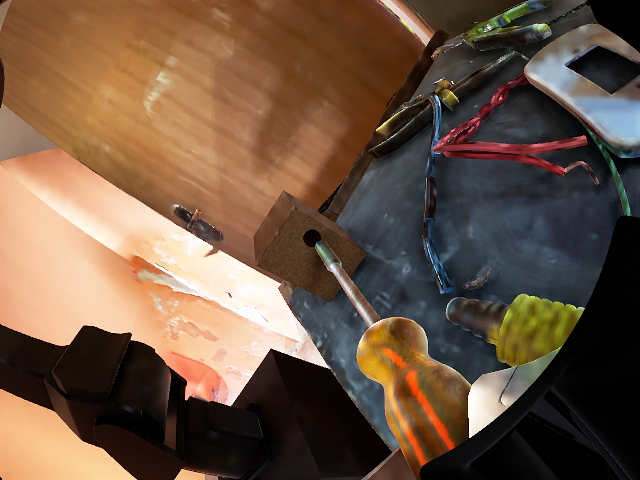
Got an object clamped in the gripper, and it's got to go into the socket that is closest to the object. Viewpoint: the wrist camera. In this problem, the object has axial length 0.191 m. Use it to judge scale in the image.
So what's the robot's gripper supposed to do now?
Swing the object's rear end 2° toward the bottom of the picture, pivoting on its leading end. Move the object 6.0 mm left and 6.0 mm toward the top of the picture. Then slide it straight in.

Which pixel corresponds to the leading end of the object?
(321, 246)

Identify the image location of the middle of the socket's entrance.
(312, 238)

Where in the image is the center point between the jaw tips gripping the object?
(447, 434)

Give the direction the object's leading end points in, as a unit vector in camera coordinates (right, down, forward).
[-0.23, -0.33, 0.92]

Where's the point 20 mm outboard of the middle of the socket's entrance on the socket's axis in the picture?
(320, 250)

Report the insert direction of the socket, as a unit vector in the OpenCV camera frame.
[-0.25, -0.36, 0.90]

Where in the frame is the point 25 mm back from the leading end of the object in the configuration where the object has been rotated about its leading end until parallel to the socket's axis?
(332, 262)

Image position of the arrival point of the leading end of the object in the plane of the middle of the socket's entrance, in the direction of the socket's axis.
(321, 245)

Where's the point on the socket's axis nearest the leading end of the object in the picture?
(312, 238)
